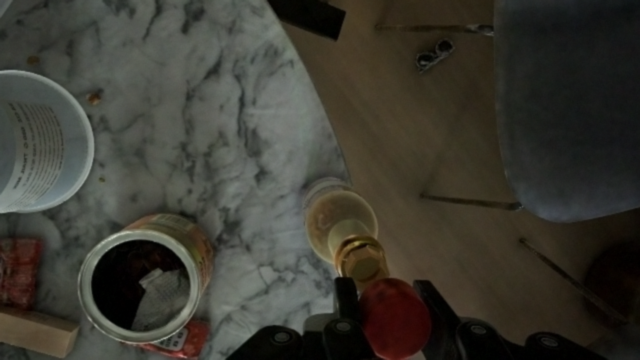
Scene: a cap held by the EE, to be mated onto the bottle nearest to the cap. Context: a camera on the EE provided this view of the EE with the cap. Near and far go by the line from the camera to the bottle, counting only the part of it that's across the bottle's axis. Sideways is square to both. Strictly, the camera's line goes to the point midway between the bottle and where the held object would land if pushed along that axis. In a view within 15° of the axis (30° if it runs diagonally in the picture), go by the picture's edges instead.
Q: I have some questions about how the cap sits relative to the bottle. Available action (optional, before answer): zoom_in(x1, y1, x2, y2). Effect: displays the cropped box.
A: zoom_in(310, 220, 440, 350)
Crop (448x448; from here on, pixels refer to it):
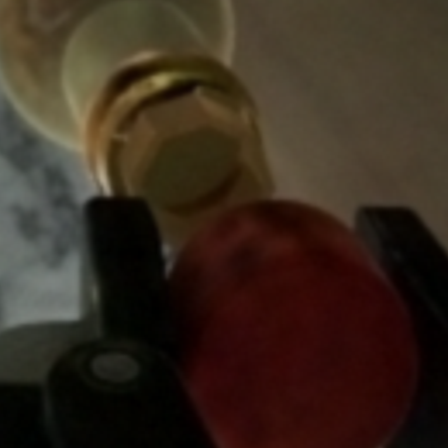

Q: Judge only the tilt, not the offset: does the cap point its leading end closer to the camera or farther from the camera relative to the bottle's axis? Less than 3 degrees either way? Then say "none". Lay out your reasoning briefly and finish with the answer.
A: If it were straight, the cap would be seen about 28° from end-on
It's seen about 29° from end-on
Its rear end leans 29 - 28 = 1° farther from the camera, so its leading end points closer to the camera
Final answer: none

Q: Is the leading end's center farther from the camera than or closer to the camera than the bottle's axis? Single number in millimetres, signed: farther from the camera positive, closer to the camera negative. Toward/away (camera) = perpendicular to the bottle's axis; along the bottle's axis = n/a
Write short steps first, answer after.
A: Leading end at (270, 307), bottle at (202, 186)
Gap along the axis ≈ 32.9 mm
Pushed straight on, it lands at (207, 197)
Its miss has a component of 12.6 px farther from the camera
Scale that way ≈ 7.19 px/mm
Offset = 12.6 / 7.19 = 1.8 mm
Final answer: 1.8

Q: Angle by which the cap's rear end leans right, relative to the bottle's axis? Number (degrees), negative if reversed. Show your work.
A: Leading end at (270, 307)
10 mm back along its center line: (295, 353)
If it were straight, that would be at (296, 351)
The difference has a component of 2.0 px left
At about 9.89 px/mm, that's 2.0 / 9.89 = 0.2 mm
Its rear end leans asin(0.2 / 10) = 1° that way, so its leading end points right
Final answer: -1
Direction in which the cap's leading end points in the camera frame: [-0.07, -0.14, 0.99]
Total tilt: 1 degree
